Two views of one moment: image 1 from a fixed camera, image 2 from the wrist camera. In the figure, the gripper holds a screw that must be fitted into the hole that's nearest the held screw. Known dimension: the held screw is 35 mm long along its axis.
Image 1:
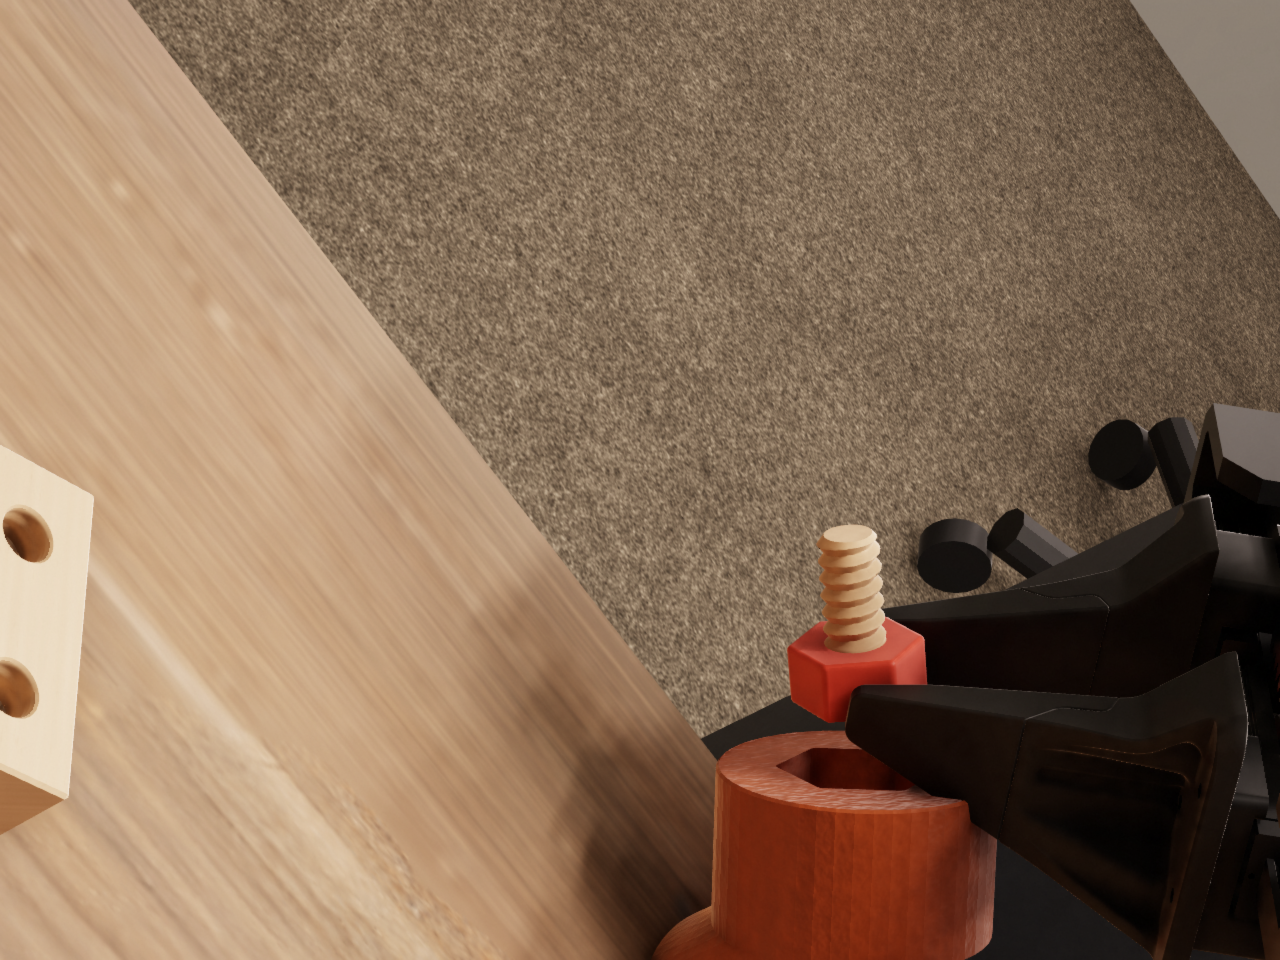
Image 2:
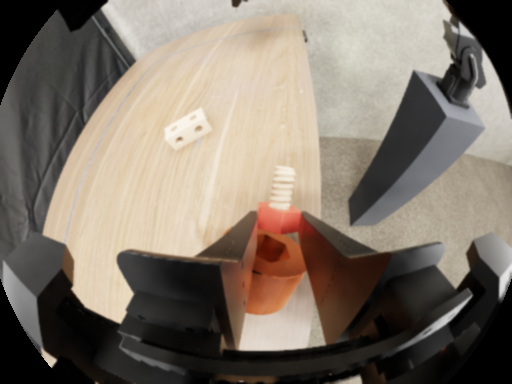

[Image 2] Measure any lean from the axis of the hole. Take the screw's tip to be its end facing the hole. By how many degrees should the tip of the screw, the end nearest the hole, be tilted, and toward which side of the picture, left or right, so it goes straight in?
10° to the left
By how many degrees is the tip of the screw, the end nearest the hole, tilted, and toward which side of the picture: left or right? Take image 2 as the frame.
10° to the right
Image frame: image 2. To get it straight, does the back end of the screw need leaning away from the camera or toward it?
Toward the camera
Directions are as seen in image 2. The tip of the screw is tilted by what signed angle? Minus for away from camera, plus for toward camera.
+4°
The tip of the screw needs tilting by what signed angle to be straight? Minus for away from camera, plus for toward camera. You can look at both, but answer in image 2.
-4°
